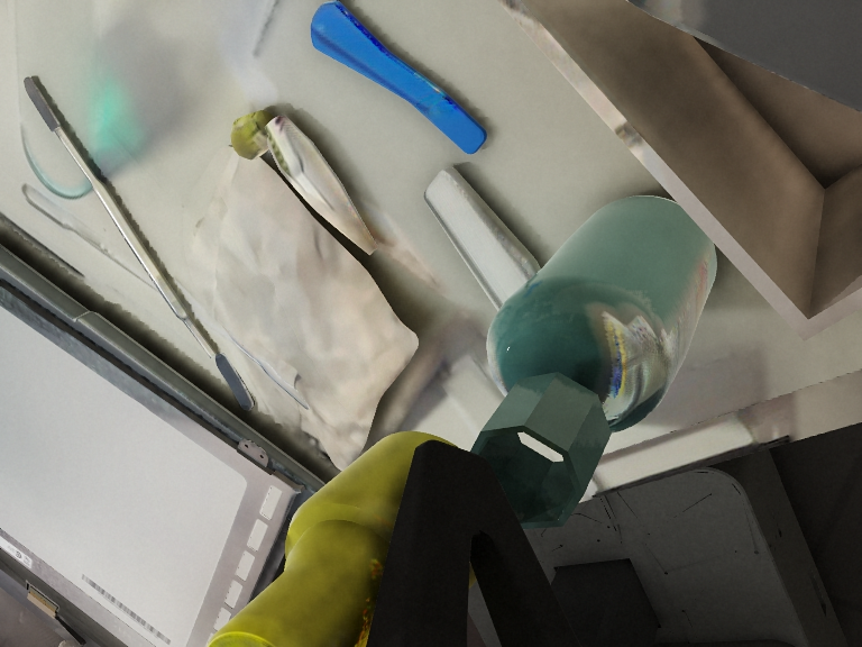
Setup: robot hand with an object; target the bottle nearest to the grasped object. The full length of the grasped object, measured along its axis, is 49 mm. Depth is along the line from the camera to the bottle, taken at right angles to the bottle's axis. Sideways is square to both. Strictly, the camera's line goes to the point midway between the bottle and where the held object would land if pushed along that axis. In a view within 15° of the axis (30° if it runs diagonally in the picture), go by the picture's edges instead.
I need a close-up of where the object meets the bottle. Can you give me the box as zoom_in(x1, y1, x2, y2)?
zoom_in(230, 250, 620, 640)
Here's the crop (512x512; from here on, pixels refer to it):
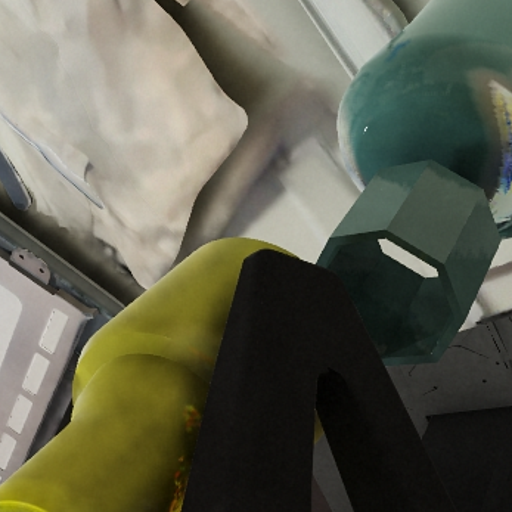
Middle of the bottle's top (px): [384, 300]
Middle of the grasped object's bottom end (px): [266, 329]
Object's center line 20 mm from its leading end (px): [188, 409]
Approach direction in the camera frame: [0.42, -0.39, 0.82]
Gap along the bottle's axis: 13 mm
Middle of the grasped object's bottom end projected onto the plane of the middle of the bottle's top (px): [303, 279]
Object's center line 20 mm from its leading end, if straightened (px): [197, 425]
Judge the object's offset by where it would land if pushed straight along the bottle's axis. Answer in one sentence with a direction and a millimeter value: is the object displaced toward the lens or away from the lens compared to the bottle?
It is displaced 5 mm away from the lens.
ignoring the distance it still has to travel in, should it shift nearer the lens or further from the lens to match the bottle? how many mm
nearer the lens, 5 mm
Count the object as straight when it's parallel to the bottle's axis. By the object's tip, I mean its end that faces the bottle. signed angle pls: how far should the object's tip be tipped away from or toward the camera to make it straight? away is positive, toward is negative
-3.2°
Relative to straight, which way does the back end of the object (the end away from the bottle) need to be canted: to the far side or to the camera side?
Far side
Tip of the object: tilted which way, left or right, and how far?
5.7° to the right
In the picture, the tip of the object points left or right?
right
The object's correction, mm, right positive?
11 mm
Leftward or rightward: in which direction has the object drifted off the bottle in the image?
Leftward
